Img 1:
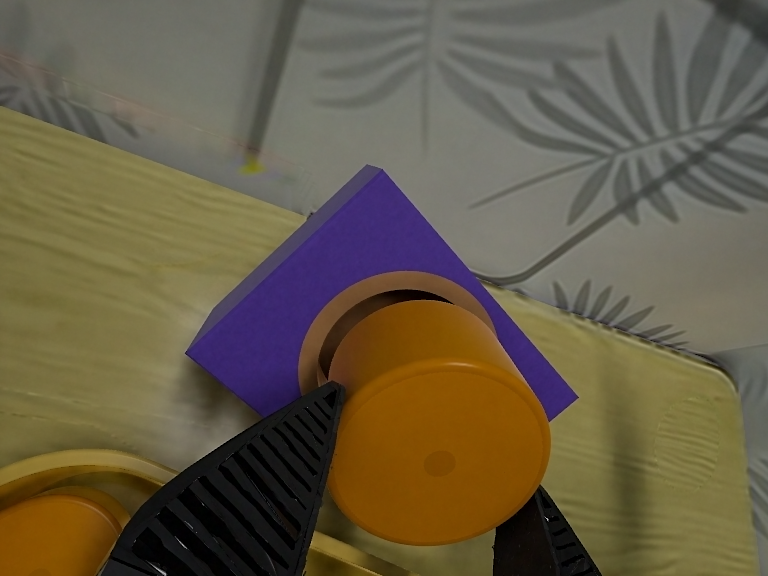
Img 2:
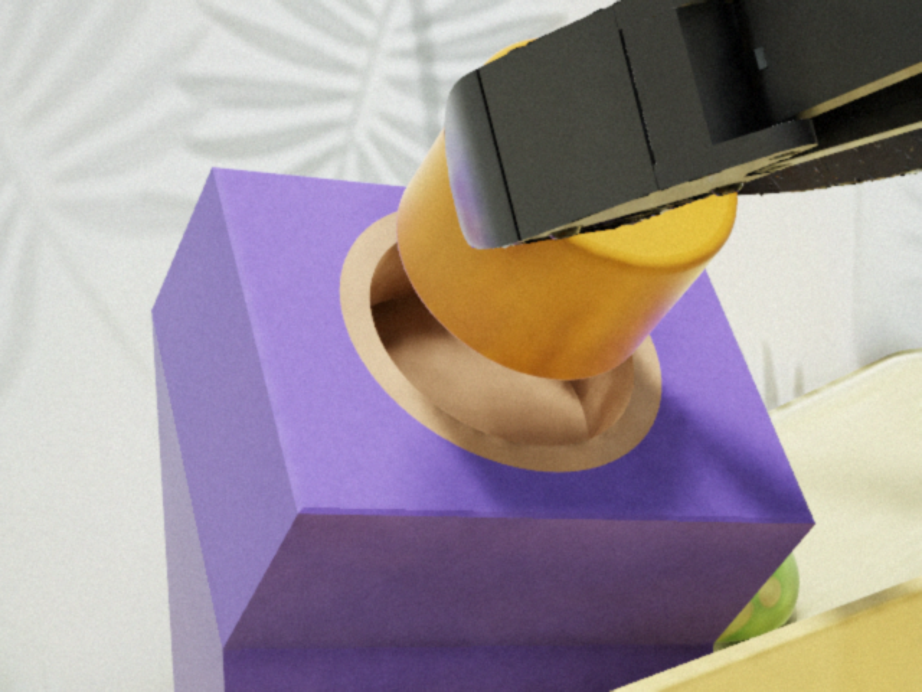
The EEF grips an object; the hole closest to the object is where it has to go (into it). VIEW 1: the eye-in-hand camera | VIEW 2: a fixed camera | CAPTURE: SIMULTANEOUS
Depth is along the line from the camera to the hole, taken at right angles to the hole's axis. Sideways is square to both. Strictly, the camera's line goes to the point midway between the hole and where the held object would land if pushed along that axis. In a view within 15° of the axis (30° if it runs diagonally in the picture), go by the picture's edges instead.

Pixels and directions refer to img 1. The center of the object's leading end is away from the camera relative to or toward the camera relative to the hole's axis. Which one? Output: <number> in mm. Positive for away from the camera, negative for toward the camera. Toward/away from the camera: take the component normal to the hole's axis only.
-3
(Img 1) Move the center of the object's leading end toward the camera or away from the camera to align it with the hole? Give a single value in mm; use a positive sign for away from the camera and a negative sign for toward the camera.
3
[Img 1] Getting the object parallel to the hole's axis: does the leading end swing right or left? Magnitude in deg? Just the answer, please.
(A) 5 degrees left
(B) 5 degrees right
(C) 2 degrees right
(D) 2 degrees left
A
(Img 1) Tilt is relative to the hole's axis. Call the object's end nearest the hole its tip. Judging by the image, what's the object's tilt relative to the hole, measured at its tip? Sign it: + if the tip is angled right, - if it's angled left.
5°
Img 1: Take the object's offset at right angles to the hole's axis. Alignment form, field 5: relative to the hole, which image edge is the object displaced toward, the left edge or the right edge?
Right edge
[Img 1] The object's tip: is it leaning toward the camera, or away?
toward
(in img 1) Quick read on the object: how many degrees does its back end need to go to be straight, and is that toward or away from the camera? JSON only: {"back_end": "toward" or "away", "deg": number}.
{"back_end": "toward", "deg": 2}
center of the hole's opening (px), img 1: (401, 369)
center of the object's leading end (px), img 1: (417, 379)
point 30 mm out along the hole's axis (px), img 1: (421, 418)
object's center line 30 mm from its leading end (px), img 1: (434, 444)
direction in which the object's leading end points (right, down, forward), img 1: [-0.08, -0.35, 0.93]
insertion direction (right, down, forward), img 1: [-0.14, -0.28, 0.95]
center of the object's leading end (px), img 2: (521, 267)
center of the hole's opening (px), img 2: (504, 331)
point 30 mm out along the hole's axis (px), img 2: (567, 228)
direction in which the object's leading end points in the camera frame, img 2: [-0.41, 0.56, 0.72]
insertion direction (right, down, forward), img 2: [-0.38, 0.64, 0.67]
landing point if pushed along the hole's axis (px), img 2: (493, 315)
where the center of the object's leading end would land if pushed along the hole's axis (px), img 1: (408, 359)
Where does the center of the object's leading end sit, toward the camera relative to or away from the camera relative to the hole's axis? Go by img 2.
away
